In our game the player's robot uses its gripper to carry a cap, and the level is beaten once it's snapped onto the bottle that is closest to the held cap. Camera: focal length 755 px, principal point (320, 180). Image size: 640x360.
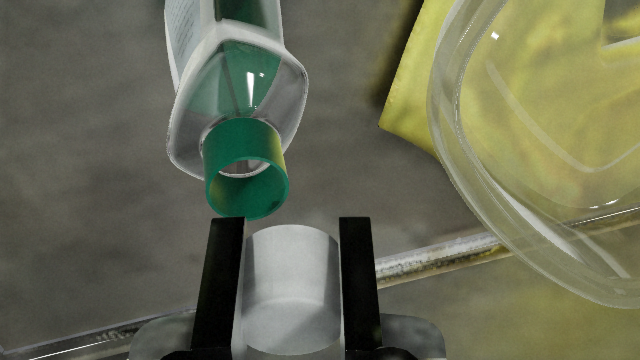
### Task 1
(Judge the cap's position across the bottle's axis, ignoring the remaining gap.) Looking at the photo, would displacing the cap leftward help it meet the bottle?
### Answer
Yes
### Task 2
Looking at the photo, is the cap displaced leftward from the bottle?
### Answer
No
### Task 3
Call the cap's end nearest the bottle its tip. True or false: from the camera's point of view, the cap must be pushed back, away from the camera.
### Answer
False
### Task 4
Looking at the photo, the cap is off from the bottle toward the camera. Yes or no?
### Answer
No
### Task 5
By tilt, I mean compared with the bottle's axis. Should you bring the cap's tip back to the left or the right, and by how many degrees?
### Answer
The left, 8°
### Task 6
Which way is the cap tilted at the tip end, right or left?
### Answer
Right
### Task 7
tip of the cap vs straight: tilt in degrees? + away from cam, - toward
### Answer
-9°
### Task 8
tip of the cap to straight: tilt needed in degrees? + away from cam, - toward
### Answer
+9°
